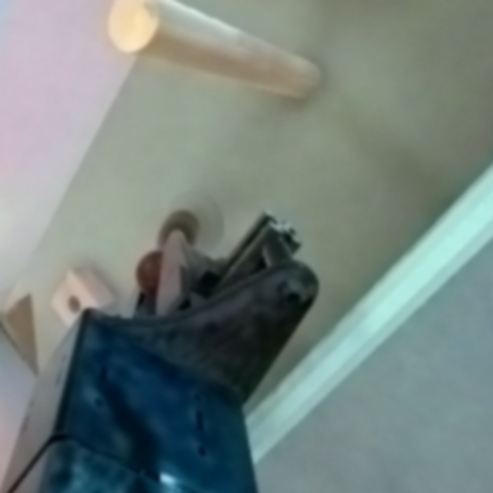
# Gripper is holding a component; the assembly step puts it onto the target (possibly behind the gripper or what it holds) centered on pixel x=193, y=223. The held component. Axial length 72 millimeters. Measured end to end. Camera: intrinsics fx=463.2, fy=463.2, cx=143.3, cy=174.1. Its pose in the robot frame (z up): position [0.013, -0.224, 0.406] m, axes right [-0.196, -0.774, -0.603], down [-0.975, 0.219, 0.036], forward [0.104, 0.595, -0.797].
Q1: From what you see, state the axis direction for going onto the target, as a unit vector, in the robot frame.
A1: [0.00, 0.00, -1.00]
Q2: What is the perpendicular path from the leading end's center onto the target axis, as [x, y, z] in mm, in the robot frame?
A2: [-0.3, -0.5, 0.0]
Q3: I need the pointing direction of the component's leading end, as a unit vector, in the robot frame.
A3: [0.23, 0.36, -0.91]
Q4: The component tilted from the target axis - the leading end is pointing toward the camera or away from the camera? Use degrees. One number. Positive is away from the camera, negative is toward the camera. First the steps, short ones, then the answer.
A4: Leading end at x=183, y=225
50 mm back along its center line: x=165, y=261
If it were straight, that would be at x=118, y=240
The difference has a component of 33.8 px toward the camera
At about 1.95 px/mm, that's 33.8 / 1.95 = 17.3 mm
Its back end leans asin(17.3 / 50) = 20° that way, so its leading end points away from the camera
Answer: 20
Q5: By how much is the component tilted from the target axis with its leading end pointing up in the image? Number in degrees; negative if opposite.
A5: 14
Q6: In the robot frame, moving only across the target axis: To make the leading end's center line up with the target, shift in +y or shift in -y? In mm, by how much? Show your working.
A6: Move down in the image ≈ 0.3 mm, along [-1.00, -0.04, 0.00]
Move away from the camera ≈ -0.5 mm, along [-0.04, 1.00, 0.00]
y: 0.3 × -0.04 + -0.5 × 1.0 = -0.5 mm
Answer: 0.5 mm -y
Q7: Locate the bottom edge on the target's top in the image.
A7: x=201, y=257
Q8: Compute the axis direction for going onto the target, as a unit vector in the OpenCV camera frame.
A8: [0.60, -0.04, 0.80]
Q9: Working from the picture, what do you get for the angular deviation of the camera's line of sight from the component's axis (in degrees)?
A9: 18
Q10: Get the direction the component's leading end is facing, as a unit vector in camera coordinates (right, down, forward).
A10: [0.23, -0.18, 0.96]
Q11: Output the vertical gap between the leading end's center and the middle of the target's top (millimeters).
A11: 8.0
